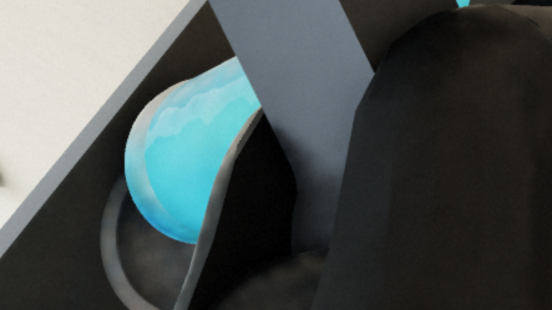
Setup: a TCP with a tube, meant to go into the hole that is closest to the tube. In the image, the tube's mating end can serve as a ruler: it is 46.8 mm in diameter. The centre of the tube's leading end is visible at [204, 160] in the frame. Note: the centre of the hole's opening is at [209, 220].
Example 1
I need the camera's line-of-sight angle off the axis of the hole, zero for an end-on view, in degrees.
28°
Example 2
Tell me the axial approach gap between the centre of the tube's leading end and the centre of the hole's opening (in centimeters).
0.44 cm
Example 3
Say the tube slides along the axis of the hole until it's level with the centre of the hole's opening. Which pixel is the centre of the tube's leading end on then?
[197, 163]
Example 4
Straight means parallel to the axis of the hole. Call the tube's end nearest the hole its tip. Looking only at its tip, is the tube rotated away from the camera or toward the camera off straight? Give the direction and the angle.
Toward the camera, 7°
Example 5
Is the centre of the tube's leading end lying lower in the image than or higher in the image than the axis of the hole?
Higher
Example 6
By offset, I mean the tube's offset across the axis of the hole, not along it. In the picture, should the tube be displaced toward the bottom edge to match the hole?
Yes
